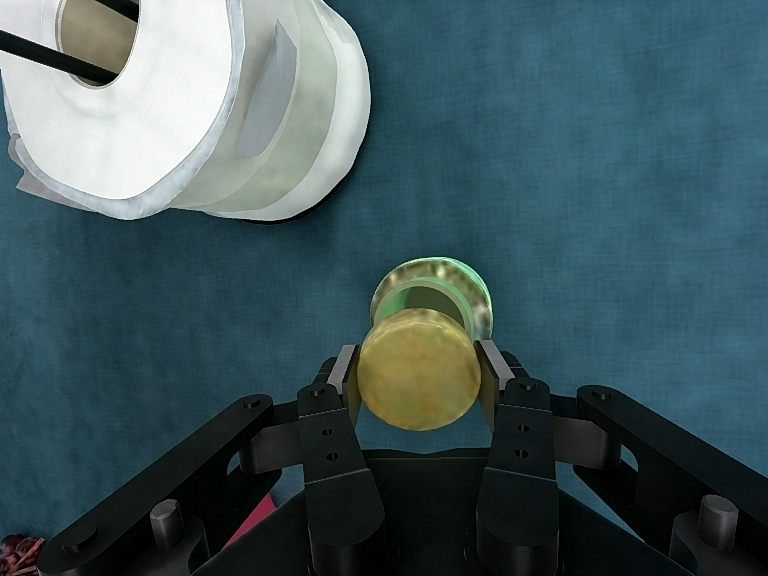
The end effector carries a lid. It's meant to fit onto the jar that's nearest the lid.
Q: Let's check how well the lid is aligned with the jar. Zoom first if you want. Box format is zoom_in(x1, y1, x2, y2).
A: zoom_in(340, 220, 570, 450)
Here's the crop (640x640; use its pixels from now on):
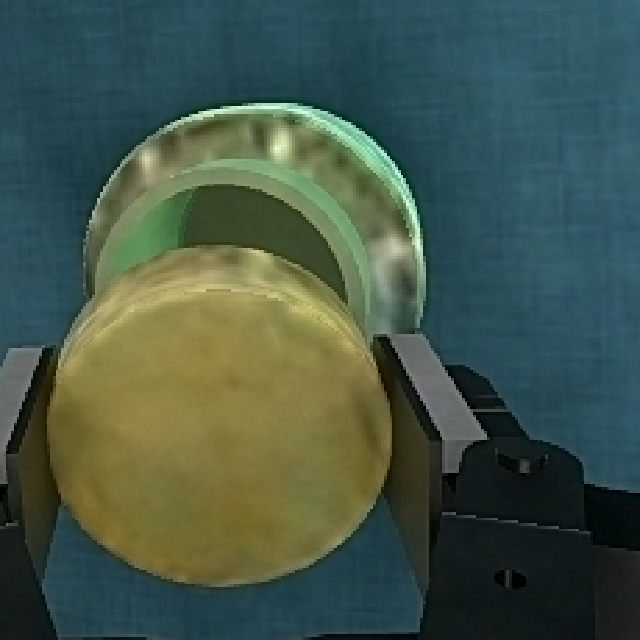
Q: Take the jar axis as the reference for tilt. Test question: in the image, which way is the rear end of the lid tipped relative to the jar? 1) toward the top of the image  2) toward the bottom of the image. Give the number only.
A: 2
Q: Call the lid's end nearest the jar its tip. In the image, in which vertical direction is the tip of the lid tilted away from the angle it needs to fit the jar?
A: Up
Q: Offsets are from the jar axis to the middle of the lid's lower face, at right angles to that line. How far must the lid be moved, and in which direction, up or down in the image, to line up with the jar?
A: 12 mm up
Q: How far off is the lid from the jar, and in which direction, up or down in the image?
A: 12 mm down
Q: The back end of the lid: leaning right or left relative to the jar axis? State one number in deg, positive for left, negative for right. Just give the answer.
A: -13
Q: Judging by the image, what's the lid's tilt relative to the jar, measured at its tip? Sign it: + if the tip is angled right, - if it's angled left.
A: -13°
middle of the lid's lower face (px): (214, 391)
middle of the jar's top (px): (224, 304)
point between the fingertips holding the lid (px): (216, 414)
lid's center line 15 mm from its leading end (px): (217, 447)
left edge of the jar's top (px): (93, 294)
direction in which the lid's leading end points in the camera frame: [0.06, -0.33, 0.94]
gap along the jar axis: 7 mm
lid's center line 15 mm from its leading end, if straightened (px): (191, 426)
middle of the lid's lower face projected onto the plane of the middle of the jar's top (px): (224, 376)
